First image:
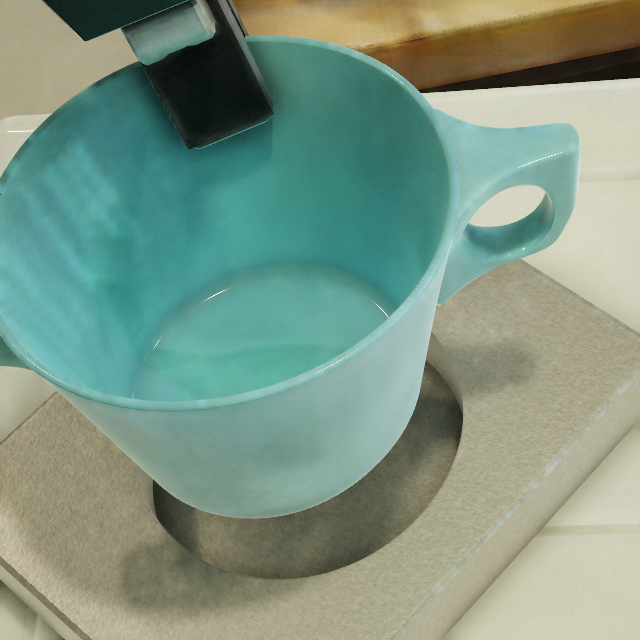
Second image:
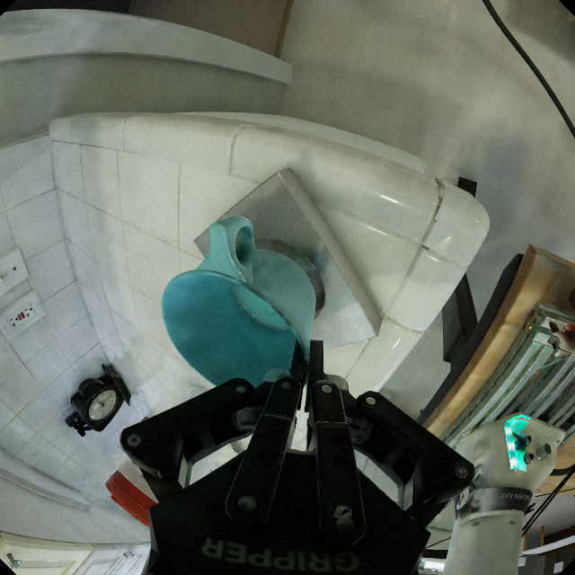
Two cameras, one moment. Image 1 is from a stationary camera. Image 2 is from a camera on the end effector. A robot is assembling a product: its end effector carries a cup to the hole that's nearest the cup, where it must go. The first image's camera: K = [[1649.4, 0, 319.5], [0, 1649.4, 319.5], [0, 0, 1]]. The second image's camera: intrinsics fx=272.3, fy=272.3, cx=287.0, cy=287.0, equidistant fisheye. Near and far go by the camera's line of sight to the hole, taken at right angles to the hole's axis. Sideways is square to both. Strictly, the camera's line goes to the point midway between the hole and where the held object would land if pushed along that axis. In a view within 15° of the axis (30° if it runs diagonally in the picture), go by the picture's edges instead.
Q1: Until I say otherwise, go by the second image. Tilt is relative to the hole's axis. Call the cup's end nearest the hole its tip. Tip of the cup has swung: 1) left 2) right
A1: 1

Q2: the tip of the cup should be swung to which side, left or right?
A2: right

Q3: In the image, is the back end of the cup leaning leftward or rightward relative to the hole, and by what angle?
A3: Rightward, 3°

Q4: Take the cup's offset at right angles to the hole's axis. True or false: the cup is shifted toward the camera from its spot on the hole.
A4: True

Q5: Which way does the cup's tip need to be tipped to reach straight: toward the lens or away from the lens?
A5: Toward the lens, by 2°.

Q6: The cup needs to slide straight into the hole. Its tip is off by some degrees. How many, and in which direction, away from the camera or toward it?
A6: 2 degrees, away from the camera.
